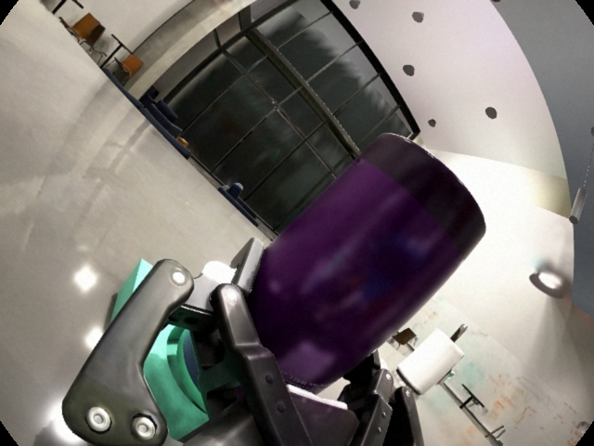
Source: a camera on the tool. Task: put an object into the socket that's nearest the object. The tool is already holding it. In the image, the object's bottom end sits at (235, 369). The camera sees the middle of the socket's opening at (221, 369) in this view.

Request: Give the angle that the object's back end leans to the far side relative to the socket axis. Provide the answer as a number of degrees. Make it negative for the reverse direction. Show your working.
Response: Leading end at (235, 369)
50 mm back along its center line: (283, 331)
If it were straight, that would be at (288, 325)
The difference has a component of 6.4 px to the near side
At about 0.6 px/mm, that's 6.4 / 0.6 = 10.7 mm
Its back end leans asin(10.7 / 50) = 12° that way, so its leading end points to the far side
So: -12
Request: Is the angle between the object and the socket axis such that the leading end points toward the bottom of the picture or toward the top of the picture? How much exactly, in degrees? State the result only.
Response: 1° up
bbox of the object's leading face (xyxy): [175, 318, 284, 428]
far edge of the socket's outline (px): (245, 351)
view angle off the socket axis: 52°
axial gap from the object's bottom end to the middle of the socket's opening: 9.0 mm
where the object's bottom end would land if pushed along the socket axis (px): (226, 375)
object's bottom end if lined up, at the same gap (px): (229, 363)
